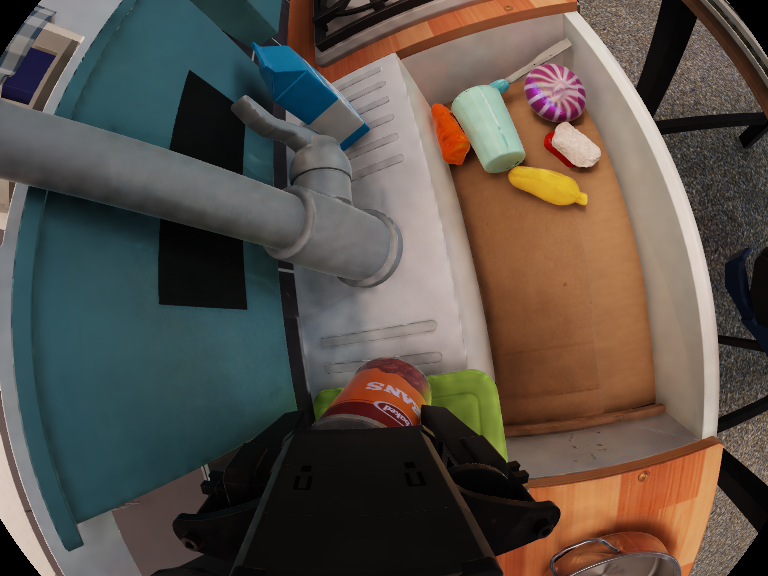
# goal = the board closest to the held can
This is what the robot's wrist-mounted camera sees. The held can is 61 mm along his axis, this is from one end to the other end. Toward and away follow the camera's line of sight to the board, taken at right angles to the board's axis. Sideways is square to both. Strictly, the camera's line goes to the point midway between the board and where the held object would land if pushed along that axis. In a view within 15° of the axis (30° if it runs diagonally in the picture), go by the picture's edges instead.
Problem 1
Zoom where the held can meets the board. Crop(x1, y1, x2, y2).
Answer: crop(150, 120, 580, 550)
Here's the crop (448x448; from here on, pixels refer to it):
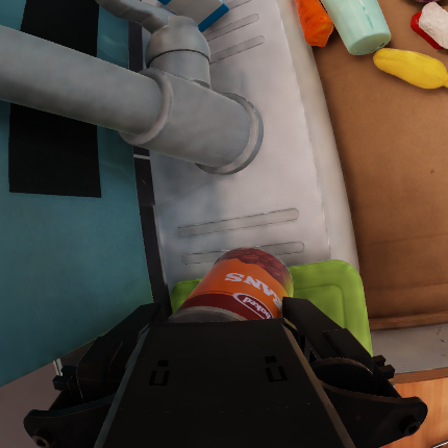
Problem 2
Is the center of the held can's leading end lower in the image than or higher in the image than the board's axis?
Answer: Higher
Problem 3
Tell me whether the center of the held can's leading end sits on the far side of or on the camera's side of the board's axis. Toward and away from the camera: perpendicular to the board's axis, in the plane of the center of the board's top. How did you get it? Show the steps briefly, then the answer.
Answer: Leading end at [251, 286], board at [252, 338]
Gap along the axis ≈ 10.5 mm
Pushed straight on, it lands at [259, 281]
Its miss has a component of 40.3 px towards the camera
Scale that way ≈ 1.53 px/mm
Offset = 40.3 / 1.53 = 26.3 mm
So: Camera's side
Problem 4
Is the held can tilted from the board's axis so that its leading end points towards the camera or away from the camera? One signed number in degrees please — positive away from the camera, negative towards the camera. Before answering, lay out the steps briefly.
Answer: Leading end at [251, 286]
30 mm back along its center line: [236, 316]
If it were straight, that would be at [221, 302]
The difference has a component of 1.2 px towards the camera
At about 1.88 px/mm, that's 1.2 / 1.88 = 0.6 mm
Its tail end leans asin(0.6 / 30) = 1° that way, so its leading end points away from the camera
So: +1
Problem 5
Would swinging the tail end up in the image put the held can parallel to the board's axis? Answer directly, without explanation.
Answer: Yes
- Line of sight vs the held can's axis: 30°
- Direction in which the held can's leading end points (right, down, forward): [0.23, -0.13, 0.96]
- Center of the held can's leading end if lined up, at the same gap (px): [244, 345]
